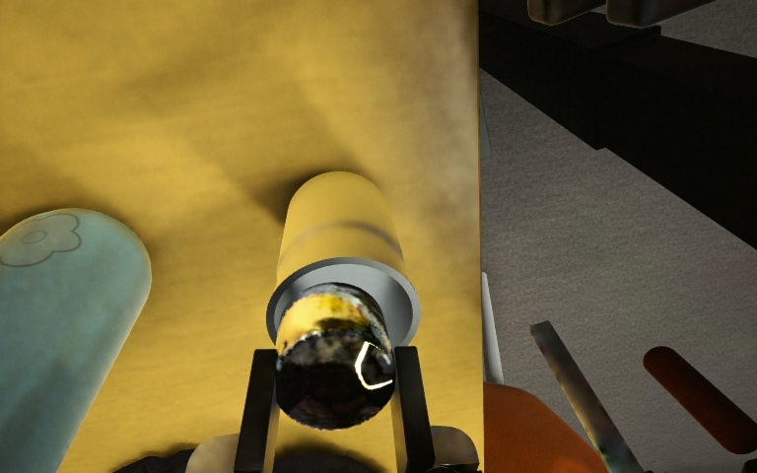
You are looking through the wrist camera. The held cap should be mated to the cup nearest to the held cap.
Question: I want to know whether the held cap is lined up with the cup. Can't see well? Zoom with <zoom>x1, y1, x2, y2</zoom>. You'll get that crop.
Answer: <zoom>190, 190, 450, 450</zoom>
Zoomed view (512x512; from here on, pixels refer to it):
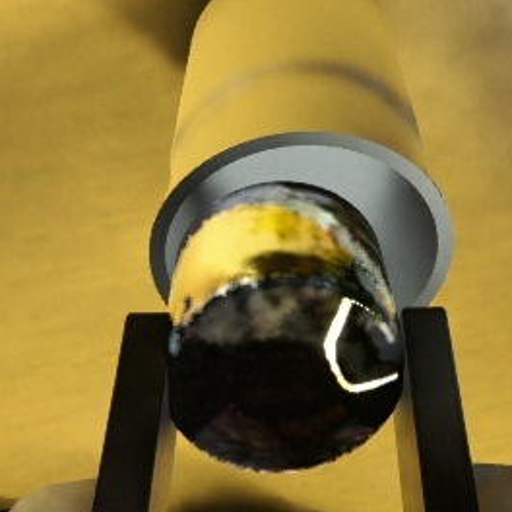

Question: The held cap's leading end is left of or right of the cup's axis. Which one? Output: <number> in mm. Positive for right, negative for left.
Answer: -5

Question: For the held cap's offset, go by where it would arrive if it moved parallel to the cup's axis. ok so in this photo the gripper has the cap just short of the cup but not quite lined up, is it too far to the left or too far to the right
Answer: too far to the left

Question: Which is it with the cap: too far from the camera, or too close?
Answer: Too close to the camera, 3 mm.

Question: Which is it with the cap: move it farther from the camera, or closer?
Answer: Move it farther from the camera, 3 mm.

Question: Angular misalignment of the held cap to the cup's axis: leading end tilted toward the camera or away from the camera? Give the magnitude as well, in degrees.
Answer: away, 9 degrees

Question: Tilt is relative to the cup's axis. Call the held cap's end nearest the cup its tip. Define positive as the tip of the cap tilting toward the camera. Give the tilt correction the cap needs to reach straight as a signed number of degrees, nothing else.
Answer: 9

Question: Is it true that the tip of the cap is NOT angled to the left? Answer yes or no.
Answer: no

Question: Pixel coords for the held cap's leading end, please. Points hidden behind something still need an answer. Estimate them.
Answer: [279, 270]

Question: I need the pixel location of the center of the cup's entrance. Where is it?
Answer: [303, 253]

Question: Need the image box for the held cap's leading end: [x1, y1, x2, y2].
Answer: [174, 179, 381, 354]

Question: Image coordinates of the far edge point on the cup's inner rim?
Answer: [306, 348]

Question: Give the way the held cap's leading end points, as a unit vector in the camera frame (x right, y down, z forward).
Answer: [-0.13, -0.39, 0.91]

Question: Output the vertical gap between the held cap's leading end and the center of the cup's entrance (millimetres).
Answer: 8 mm

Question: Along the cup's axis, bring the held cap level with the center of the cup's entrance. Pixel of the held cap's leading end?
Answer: [279, 242]
